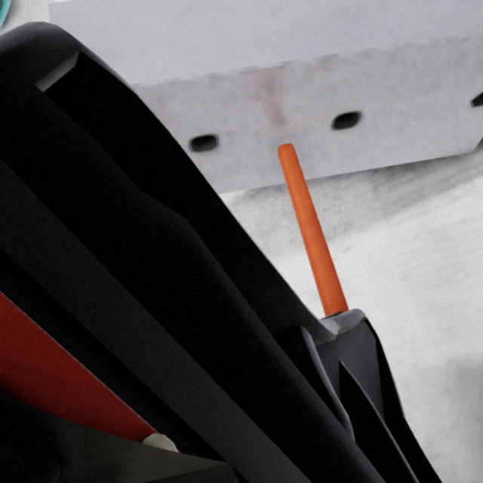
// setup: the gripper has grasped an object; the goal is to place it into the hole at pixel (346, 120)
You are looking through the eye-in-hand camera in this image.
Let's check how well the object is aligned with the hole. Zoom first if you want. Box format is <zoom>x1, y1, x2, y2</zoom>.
<zoom>170, 60, 390, 280</zoom>
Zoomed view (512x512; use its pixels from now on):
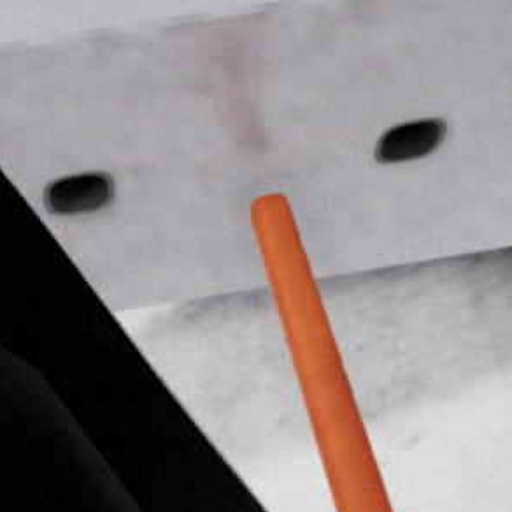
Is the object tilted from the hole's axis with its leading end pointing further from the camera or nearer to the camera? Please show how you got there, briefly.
If it were straight, the object would be seen about 59° from end-on
It's seen about 65° from end-on
Its tail end leans 65 - 59 = 6° further from the camera, so its leading end points nearer to the camera
Answer: Nearer
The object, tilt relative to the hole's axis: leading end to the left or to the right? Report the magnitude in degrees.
3 degrees left
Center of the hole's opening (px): (410, 141)
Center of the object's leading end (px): (266, 200)
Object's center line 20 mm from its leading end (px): (313, 351)
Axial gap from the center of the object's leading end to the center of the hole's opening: 4.4 mm
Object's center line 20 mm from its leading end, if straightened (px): (303, 347)
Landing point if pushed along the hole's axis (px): (258, 170)
